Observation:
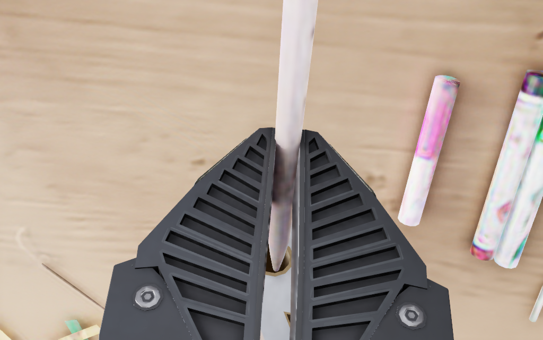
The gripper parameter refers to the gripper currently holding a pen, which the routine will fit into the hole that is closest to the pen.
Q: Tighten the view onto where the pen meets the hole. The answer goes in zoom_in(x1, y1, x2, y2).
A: zoom_in(220, 190, 320, 290)
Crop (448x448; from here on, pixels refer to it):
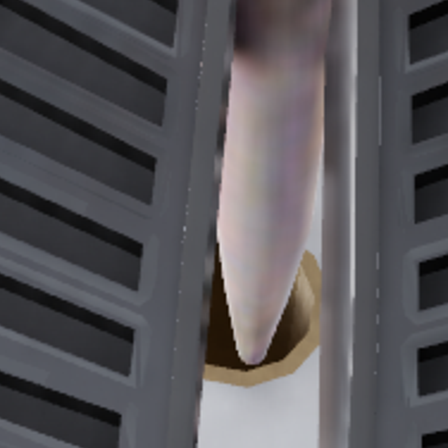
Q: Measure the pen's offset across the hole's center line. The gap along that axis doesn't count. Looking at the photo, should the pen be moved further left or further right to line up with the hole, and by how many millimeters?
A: Further left, 1.4 mm
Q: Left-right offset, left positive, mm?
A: -1.4 mm
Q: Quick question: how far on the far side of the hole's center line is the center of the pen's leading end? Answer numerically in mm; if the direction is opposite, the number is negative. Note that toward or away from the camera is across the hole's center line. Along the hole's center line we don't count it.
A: -5.8
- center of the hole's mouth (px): [239, 301]
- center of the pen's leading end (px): [251, 352]
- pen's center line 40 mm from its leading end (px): [277, 80]
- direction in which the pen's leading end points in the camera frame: [-0.03, 0.57, 0.82]
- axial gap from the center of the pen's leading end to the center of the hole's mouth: 3.5 mm
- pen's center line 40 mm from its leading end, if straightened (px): [284, 78]
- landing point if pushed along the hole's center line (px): [249, 371]
